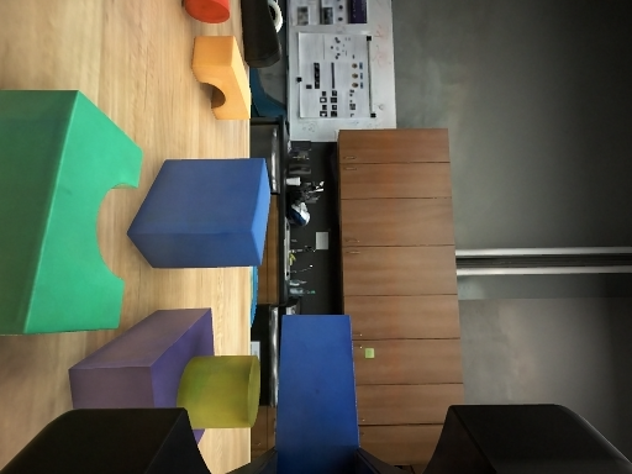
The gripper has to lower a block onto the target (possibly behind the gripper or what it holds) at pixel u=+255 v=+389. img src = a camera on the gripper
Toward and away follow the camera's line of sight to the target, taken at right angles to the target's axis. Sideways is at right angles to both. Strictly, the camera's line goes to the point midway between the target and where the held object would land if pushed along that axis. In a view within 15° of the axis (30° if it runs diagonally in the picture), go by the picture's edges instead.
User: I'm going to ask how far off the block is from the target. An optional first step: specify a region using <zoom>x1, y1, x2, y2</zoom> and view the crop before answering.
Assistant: <zoom>170, 254, 390, 474</zoom>
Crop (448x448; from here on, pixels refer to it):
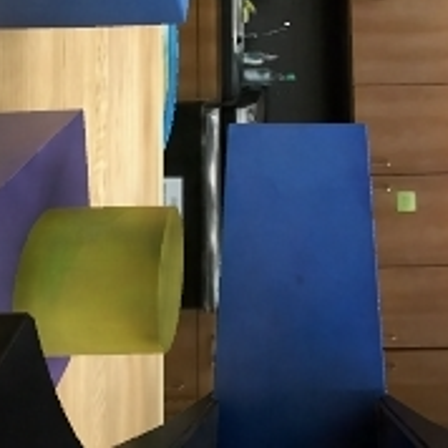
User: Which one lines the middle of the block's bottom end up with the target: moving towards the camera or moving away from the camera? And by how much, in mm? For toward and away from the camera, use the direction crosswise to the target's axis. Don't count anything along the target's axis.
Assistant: Can't tell exactly from this view: probably between 2.0 mm away and 19.0 mm away. A closer look or another angle would help.
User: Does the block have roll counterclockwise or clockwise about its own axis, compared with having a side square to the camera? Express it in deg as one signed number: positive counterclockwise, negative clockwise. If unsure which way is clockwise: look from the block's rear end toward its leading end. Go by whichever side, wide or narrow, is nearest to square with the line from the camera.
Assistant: -3
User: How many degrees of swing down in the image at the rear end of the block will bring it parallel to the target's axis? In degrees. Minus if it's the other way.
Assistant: -1
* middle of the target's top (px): (172, 275)
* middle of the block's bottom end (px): (232, 295)
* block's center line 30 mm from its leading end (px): (339, 295)
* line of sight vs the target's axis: 79 deg
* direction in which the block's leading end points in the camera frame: [-1.00, 0.00, -0.01]
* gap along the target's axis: 18.2 mm
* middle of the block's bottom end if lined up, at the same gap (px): (234, 273)
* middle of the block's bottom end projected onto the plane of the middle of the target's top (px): (167, 297)
